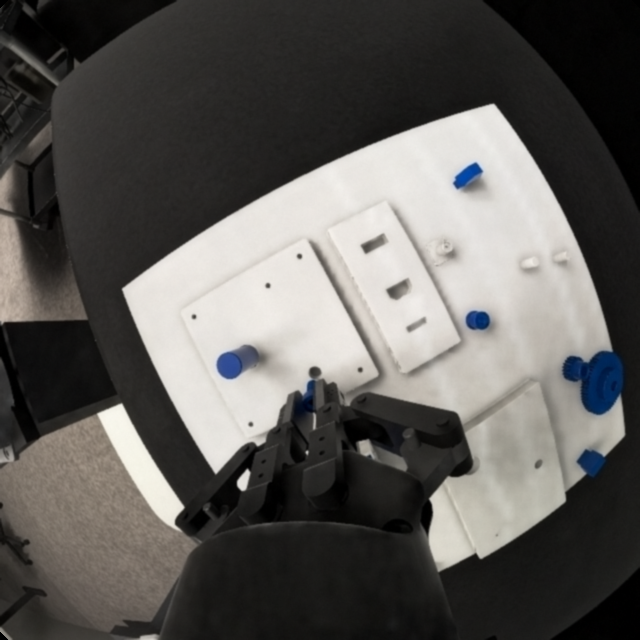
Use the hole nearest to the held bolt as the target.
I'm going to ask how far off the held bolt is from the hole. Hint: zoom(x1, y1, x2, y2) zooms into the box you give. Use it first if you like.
zoom(250, 330, 350, 430)
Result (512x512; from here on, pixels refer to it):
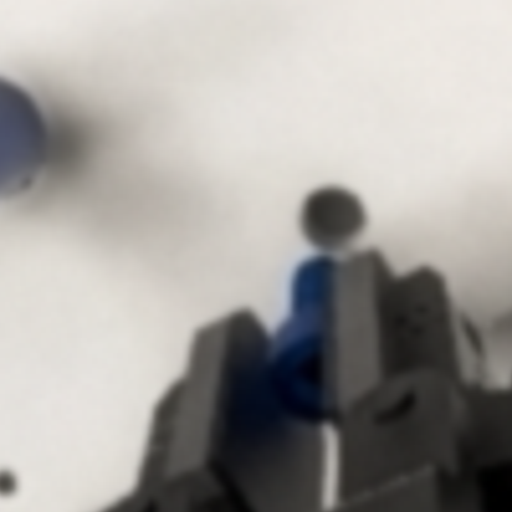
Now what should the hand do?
Tilt the held bolt's rear end 3° left and 12° up in the image, pivoting on its leading end. Shift the held bolt 1 mm right and 8 mm up in the image. Then guide it straight in.
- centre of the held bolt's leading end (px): (322,280)
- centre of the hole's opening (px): (333,219)
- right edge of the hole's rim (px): (365,219)
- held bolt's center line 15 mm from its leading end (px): (321,330)
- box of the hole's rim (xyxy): [300, 187, 365, 251]
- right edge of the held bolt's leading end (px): (352,280)
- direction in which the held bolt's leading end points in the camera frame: [-0.02, -0.23, 0.97]
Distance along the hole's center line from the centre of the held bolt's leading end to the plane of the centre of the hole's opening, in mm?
Hard to tell from nearly end-on: probably 0 to 22 mm. A look from the side would settle it.
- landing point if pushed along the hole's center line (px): (324,275)
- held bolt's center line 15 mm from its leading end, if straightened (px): (314,307)
